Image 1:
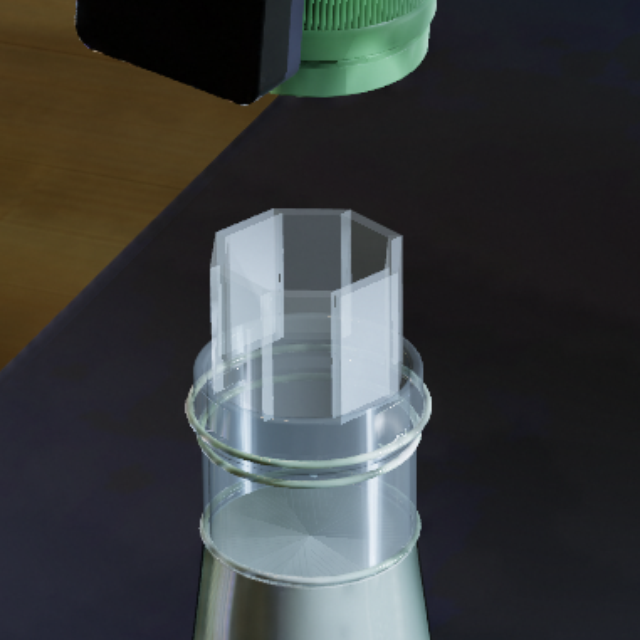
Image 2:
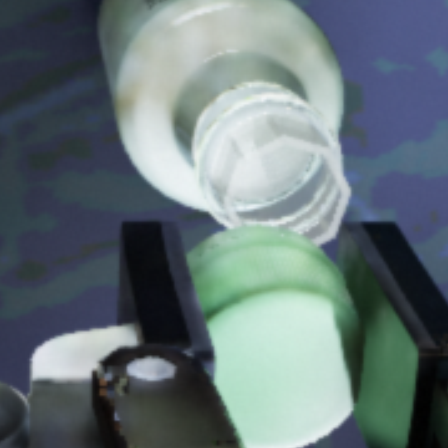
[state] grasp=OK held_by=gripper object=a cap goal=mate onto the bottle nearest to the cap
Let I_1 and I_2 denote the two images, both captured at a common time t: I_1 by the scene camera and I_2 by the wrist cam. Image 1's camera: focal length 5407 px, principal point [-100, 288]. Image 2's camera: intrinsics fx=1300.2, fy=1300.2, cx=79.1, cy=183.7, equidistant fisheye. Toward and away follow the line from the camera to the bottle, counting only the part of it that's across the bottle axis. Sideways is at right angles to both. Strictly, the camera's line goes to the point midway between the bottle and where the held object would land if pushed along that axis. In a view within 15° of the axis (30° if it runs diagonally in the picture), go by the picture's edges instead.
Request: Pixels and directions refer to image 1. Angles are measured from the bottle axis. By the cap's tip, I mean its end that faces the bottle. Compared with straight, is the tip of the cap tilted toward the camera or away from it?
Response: The tip is tilted 2° away from the camera.

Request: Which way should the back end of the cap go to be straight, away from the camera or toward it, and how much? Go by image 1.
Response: Away from the camera, 2 degrees.

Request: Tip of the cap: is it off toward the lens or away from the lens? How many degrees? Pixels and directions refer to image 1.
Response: Away from the lens, 2°

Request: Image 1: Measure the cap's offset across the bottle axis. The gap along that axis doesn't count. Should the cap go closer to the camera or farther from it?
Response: Farther

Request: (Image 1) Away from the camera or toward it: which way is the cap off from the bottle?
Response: toward

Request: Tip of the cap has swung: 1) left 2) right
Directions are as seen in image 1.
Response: 1

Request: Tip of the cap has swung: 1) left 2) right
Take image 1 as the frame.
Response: 1

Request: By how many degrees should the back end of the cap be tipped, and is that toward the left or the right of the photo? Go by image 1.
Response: 4°, toward the left.
